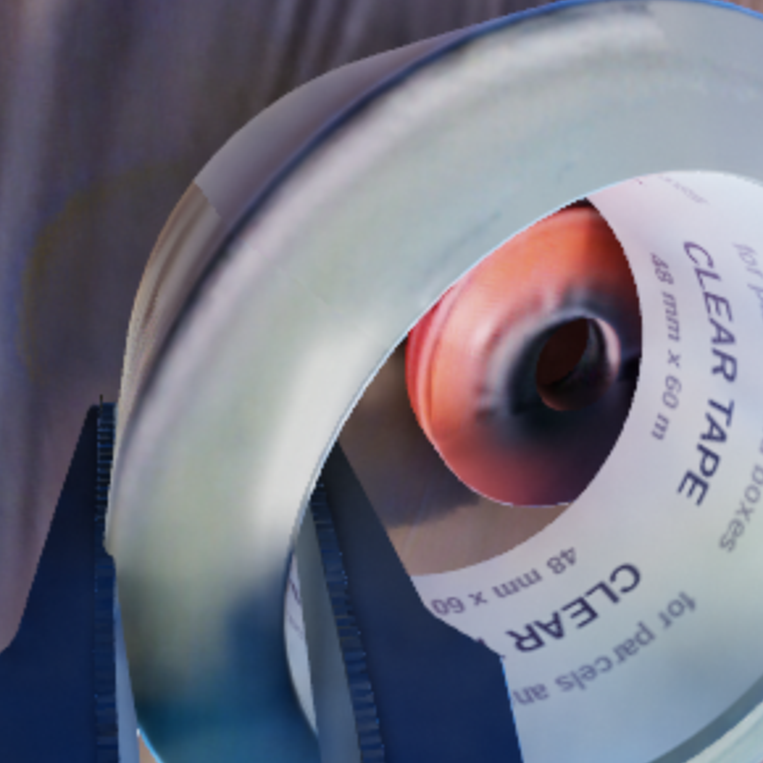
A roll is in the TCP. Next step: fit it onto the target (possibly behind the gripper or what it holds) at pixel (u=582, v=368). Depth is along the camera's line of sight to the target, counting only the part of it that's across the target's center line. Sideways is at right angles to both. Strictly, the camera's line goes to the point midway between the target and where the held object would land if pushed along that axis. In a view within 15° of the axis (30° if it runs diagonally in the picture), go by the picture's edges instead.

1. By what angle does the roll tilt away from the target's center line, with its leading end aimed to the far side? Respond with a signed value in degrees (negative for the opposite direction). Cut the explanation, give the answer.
3.9

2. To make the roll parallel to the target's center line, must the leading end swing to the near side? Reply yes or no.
yes

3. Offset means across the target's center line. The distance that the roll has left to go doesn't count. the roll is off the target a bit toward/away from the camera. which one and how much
toward, 28 mm

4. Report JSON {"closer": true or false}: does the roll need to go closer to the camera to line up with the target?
{"closer": false}

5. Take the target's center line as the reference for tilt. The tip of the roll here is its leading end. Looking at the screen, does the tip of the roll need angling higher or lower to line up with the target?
Higher
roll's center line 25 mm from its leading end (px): (513, 430)
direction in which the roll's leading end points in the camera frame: [-0.13, -0.23, 0.97]
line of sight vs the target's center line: 39.2 degrees
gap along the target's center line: 9 mm
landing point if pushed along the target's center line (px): (437, 360)
